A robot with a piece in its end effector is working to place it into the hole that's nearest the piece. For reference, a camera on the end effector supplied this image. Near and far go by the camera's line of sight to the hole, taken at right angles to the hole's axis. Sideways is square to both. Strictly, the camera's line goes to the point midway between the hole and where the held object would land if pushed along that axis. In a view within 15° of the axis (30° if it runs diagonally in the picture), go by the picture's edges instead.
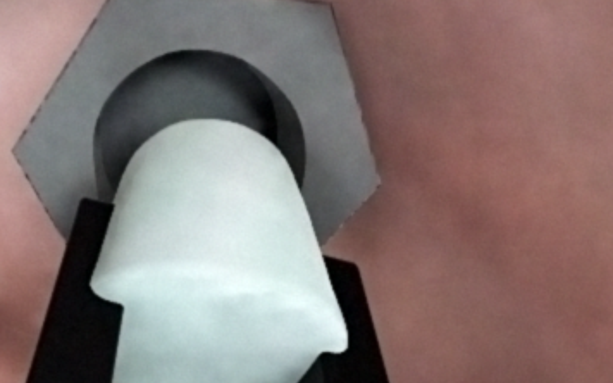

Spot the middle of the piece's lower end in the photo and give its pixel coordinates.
(208,198)
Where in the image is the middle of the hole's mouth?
(202,168)
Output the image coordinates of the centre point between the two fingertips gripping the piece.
(197,283)
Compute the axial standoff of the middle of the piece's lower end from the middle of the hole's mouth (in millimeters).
5 mm
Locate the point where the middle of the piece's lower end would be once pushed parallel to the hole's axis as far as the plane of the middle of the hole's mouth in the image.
(203,186)
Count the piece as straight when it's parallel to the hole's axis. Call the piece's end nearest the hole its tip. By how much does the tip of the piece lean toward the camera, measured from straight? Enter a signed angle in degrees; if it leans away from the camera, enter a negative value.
13°
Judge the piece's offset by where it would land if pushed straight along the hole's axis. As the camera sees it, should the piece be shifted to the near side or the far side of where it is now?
the near side
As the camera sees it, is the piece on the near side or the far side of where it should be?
the far side
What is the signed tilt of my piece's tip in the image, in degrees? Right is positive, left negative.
13°
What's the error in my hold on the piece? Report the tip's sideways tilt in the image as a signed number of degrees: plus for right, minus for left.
13°
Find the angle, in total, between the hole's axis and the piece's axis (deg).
18°
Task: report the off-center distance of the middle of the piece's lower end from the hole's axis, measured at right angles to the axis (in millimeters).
3 mm
